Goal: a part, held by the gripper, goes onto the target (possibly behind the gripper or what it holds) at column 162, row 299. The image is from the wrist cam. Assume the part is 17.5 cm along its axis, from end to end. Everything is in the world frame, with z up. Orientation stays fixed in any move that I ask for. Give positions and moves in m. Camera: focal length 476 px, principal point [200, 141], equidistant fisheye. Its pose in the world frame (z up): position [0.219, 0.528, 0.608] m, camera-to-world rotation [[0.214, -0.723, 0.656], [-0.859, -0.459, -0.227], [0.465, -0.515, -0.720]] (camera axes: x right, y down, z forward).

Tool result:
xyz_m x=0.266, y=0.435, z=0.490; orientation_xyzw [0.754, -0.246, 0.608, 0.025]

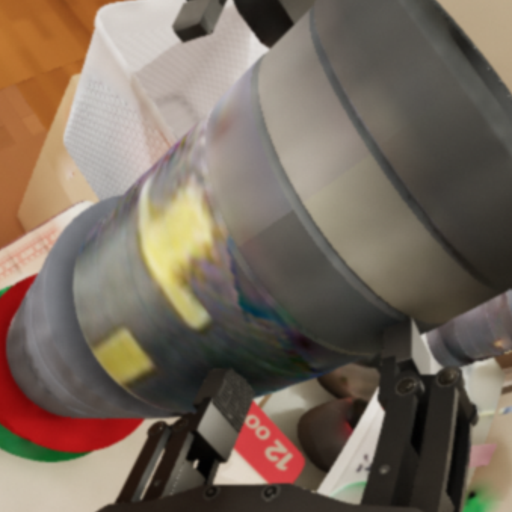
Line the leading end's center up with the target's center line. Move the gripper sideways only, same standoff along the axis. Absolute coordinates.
x=0.271, y=0.438, z=0.490
